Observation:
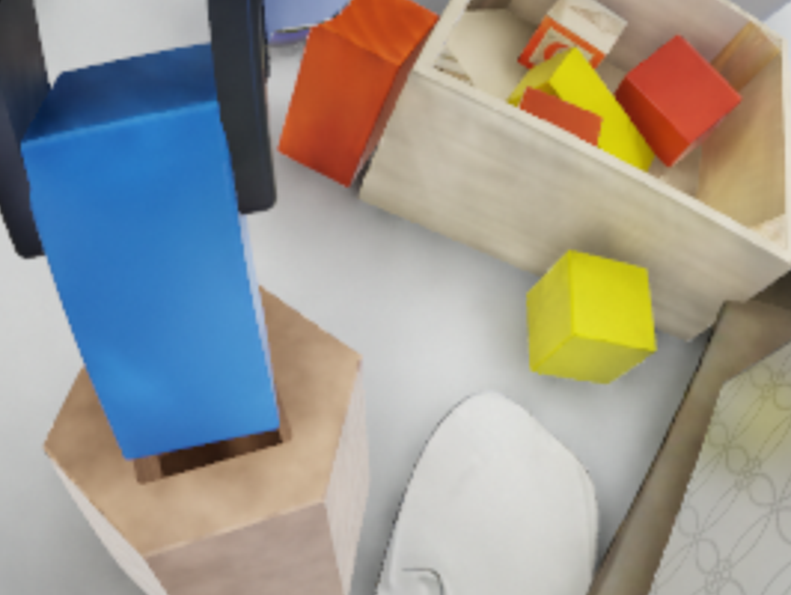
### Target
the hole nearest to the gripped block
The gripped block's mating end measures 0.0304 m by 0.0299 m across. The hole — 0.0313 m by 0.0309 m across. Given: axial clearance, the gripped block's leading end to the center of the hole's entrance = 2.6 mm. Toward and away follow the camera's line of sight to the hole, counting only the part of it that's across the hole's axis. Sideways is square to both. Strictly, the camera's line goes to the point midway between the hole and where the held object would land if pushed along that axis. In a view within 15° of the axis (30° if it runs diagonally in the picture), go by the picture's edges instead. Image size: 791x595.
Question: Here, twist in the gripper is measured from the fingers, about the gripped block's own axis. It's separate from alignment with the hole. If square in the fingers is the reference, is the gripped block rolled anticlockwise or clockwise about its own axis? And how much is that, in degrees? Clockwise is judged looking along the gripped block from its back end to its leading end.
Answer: 0°

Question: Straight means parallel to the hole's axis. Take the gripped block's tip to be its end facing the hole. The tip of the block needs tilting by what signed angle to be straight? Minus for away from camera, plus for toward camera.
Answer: -9°

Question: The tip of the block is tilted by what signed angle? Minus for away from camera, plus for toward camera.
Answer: +9°

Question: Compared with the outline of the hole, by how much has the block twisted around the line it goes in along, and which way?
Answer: Clockwise, 7°.

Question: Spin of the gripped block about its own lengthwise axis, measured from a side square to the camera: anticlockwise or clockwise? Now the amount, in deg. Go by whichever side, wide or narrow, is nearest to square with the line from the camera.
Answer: 11° clockwise
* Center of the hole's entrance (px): [199, 398]
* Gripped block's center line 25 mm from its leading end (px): [168, 279]
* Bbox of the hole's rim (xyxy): [118, 322, 294, 487]
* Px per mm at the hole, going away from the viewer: 4.0
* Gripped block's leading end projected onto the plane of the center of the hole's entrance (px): [202, 398]
